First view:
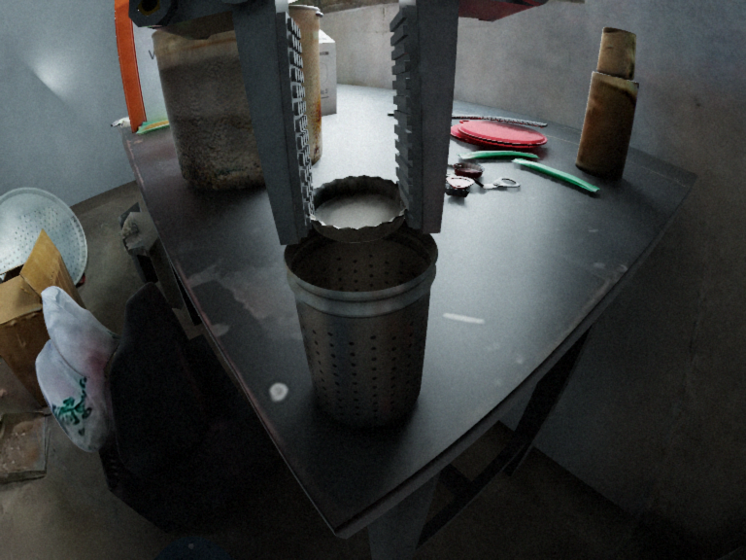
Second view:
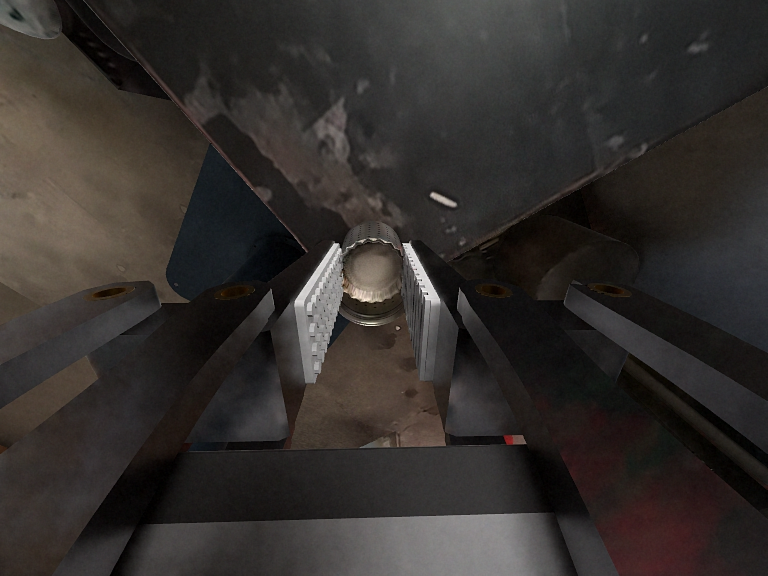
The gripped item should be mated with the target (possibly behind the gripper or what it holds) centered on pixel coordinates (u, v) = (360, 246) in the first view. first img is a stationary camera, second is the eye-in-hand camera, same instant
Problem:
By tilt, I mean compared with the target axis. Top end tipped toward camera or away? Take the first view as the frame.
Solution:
toward

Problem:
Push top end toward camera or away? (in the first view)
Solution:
away

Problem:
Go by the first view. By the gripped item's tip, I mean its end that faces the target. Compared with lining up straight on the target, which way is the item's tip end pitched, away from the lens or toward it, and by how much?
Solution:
Away from the lens, 5°

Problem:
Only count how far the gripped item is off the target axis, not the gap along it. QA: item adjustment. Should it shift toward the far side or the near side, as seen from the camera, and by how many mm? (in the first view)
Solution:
Near side, 13.1 mm

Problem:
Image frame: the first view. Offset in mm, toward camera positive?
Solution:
-13.1 mm

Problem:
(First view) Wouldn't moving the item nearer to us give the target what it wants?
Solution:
Yes
